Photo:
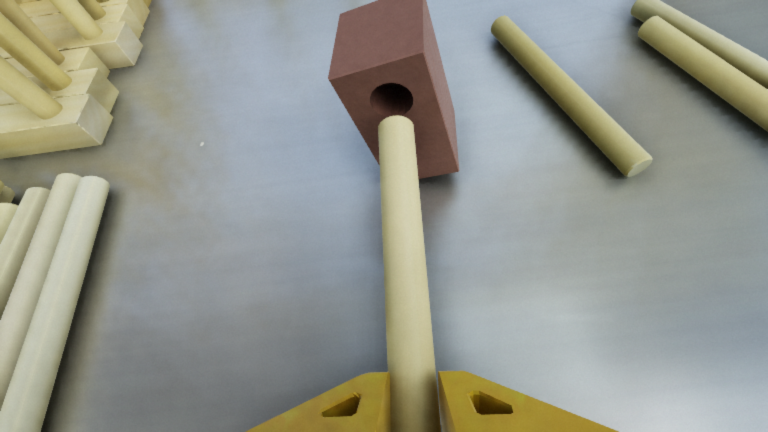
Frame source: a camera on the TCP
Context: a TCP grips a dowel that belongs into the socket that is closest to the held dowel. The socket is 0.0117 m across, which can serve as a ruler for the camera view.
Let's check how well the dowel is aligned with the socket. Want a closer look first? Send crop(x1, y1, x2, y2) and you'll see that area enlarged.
crop(280, 0, 520, 240)
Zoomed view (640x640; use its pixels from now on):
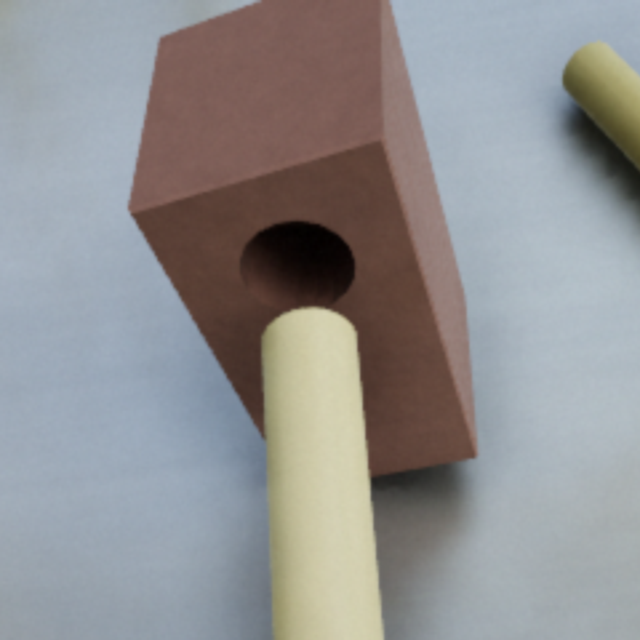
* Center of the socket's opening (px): (297, 269)
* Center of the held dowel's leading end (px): (308, 335)
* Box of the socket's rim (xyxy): [239, 221, 355, 312]
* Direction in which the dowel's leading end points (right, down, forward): [-0.04, -0.91, 0.41]
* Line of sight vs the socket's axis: 42°
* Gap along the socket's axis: 8.4 mm
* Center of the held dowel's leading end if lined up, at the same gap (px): (294, 329)
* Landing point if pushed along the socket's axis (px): (310, 275)
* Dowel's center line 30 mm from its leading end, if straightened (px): (298, 607)
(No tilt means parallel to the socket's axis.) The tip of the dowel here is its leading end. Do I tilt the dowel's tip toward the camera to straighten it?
No.
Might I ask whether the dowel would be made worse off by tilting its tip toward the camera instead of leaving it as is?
Yes
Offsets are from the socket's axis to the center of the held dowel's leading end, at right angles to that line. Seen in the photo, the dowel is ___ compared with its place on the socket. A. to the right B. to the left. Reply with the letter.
A
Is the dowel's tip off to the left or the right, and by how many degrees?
The left, 5°
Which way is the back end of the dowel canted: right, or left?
It's canted right.
